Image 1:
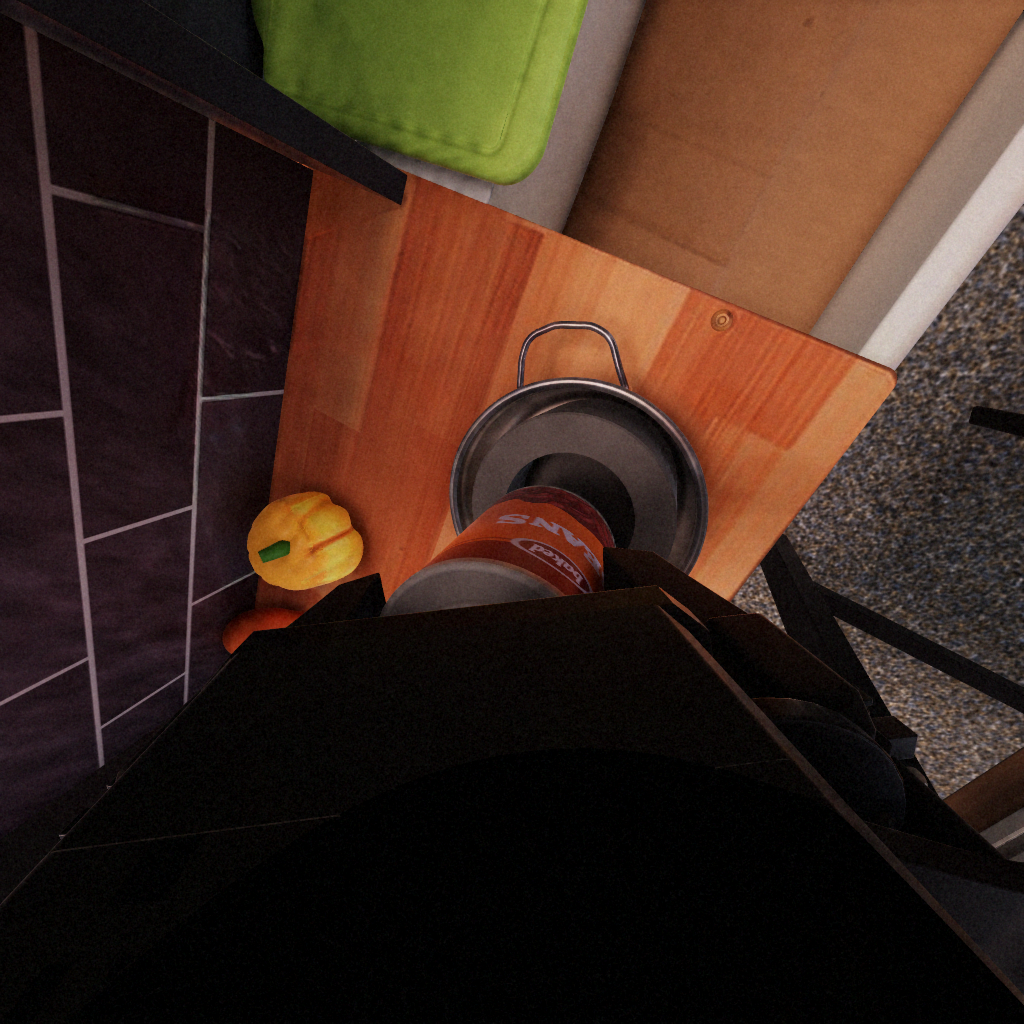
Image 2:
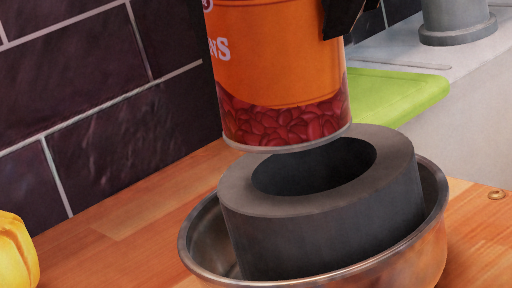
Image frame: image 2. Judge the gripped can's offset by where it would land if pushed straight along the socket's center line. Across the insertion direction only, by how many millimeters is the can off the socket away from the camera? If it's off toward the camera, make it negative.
-3.9 mm
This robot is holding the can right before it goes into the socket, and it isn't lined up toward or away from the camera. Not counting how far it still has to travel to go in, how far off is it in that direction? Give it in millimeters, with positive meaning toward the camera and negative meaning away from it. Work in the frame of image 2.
+3.9 mm
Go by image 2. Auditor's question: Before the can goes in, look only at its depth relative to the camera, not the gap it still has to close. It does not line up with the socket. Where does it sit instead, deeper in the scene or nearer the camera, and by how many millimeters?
Nearer the camera, 3.9 mm
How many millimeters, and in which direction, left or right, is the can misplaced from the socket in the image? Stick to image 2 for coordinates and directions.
5.6 mm, left
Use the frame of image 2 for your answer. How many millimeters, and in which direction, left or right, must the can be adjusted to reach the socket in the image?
5.6 mm, right
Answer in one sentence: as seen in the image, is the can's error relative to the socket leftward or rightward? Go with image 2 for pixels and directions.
Its error is leftward.
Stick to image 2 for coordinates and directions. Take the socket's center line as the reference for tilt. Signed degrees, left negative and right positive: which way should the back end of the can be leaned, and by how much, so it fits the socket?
-6°
